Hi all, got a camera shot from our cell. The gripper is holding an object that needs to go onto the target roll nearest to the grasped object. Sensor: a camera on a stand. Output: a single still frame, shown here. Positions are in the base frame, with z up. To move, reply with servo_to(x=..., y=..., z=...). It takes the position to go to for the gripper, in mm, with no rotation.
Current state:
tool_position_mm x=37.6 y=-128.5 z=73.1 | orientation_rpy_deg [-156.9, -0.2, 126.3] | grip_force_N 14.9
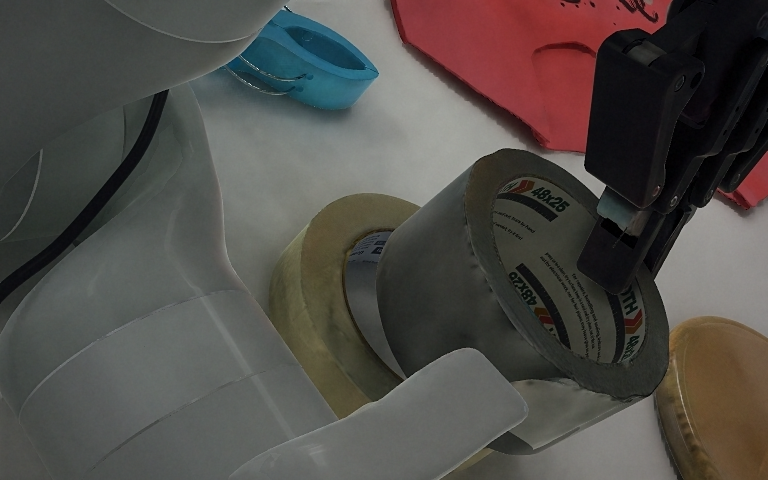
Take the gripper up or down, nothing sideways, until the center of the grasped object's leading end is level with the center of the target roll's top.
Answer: servo_to(x=37.6, y=-128.5, z=61.5)
